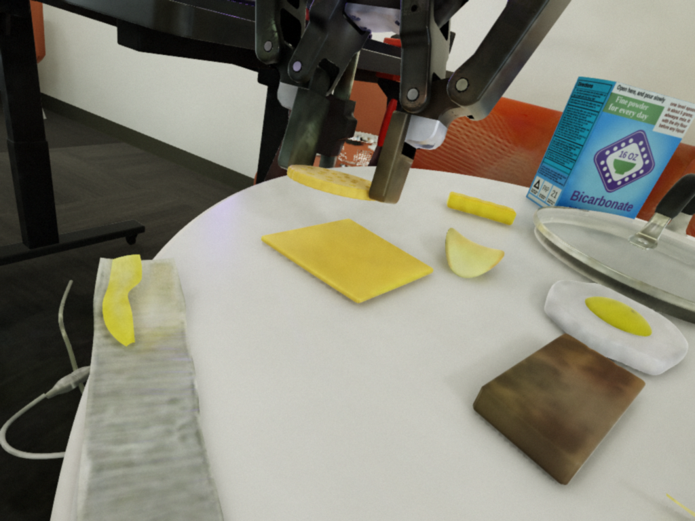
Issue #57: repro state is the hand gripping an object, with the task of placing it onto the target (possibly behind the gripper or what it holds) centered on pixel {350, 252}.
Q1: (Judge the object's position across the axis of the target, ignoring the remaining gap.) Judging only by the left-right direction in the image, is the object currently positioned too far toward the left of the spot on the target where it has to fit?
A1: Yes

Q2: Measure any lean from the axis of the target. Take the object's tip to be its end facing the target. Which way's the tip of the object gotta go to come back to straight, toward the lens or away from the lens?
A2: Away

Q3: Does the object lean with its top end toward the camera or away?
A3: away

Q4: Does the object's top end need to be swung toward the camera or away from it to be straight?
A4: The top end needs to be swung toward the camera.
